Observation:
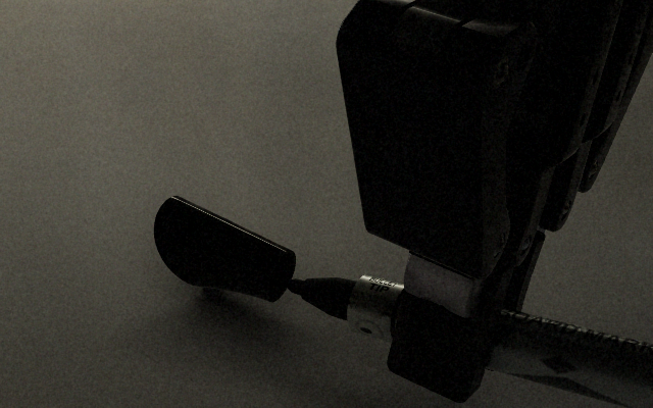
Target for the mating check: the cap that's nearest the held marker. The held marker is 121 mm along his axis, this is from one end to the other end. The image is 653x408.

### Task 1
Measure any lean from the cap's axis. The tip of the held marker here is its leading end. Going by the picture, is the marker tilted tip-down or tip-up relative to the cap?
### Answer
tip-down
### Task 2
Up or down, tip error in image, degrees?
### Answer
Down 7.7°
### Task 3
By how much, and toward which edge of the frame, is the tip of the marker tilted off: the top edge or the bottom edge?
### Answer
7.7° toward the bottom edge
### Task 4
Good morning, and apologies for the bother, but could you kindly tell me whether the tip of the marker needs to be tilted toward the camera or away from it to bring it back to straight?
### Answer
Toward
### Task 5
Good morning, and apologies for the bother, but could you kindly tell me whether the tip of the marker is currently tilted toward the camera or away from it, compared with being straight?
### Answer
Away
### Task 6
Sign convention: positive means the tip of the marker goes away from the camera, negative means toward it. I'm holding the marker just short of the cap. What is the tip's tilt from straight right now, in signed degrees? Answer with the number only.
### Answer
8.7
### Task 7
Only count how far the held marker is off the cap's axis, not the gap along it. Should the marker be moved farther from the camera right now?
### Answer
Yes
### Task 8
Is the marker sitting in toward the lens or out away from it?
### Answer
in
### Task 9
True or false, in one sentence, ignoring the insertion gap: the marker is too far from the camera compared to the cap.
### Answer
False, it is not too far from the camera.
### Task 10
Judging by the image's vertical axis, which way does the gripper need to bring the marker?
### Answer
Up
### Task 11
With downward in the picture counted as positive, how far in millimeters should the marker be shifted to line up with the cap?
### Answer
-1 mm
